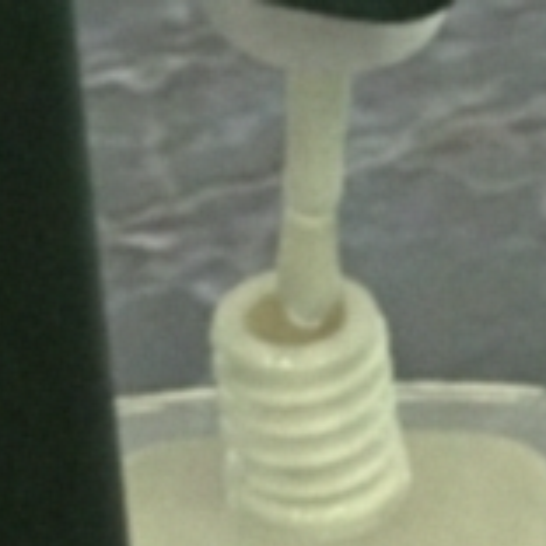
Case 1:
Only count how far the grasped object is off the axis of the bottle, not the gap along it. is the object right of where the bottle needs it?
yes
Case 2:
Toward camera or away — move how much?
4 mm away from the camera.
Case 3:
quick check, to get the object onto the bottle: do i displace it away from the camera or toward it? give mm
away from the camera, 4 mm
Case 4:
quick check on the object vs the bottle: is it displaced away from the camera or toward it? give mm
toward the camera, 4 mm
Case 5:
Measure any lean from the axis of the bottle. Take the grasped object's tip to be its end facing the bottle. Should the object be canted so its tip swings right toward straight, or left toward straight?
Right
